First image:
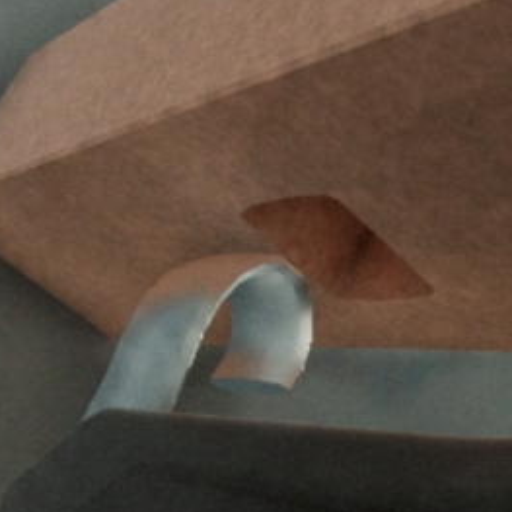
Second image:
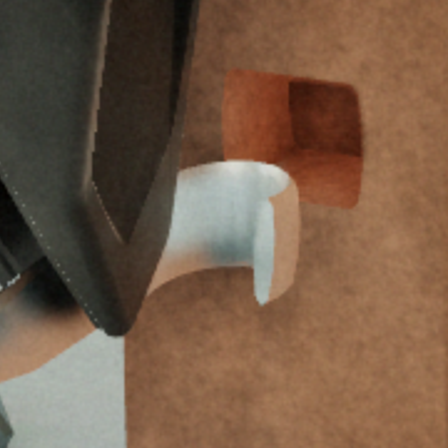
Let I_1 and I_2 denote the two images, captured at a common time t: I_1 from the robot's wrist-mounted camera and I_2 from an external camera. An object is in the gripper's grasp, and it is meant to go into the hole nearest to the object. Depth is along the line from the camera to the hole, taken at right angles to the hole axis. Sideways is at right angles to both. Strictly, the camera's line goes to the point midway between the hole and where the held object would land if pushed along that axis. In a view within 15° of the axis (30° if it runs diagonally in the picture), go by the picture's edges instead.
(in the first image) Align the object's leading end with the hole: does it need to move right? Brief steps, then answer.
Leading end at [258, 264], hole at [334, 251]
Gap along the axis ≈ 2.1 mm
Pushed straight in, it lands at [267, 246]
Its miss has a component of 62.2 px left
Scale that way ≈ 11.43 px/mm
Offset = 62.2 / 11.43 = 5.4 mm
So: Yes

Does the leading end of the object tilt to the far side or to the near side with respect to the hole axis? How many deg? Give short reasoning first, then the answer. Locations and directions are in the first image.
Leading end at [258, 264]
10 mm back along its center line: [211, 360]
If it were straight, that would be at [209, 360]
The difference has a component of 0.7 px to the near side
At about 3.28 px/mm, that's 0.7 / 3.28 = 0.2 mm
Its back end leans asin(0.2 / 10) = 1° that way, so its leading end points to the far side
So: Far side, 1°

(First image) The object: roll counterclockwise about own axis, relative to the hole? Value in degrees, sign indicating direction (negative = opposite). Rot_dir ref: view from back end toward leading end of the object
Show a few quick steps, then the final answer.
Across its leading end, its midline runs from [231, 241] to [283, 287]
Matched to the hole, that would run from [230, 241] to [285, 287]
So it's rolled about 3° clockwise
So: -3

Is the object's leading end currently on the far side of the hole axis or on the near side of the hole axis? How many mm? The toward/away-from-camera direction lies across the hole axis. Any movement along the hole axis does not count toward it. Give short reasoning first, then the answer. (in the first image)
The first image: leading end at [258, 264], hole at [334, 251]
The second image: leading end at [265, 213], hole at [292, 138]
Let g be the gap along the axis, d the offset away from the first image's camera, and s the offset to the right in the first image
s ≈ -5.4 mm
In the first image it looks 3.9 mm out along the axis: 0.9 g + 0.43 d + 0.02 s = 3.9
In the second image it looks 4.6 mm across the axis (down is positive): 1.0 d + 0.06 s = 4.6
Solving: g = 2.1 mm, d = 4.9 mm
So: Far side, 4.9 mm

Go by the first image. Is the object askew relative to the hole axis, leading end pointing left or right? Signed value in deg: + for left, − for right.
1

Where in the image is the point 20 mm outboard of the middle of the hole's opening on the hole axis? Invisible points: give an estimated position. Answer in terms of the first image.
[234, 463]

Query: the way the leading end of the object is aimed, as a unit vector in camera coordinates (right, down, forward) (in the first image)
[0.44, -0.81, 0.39]

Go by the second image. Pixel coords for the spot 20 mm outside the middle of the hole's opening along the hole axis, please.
[195, 201]

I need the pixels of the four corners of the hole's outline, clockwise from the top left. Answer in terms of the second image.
[221, 66], [361, 85], [363, 211], [223, 190]

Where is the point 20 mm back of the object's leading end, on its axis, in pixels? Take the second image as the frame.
[168, 273]

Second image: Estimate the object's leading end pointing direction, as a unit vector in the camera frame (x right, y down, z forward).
[0.43, -0.23, 0.87]

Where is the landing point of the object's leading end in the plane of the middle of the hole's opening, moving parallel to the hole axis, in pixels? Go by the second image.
[275, 206]

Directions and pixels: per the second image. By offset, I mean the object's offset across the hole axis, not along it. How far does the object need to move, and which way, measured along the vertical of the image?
4.6 mm toward the top

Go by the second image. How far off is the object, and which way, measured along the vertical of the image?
4.6 mm toward the bottom

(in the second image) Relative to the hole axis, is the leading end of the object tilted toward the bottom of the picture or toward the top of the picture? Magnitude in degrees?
Down, 1°
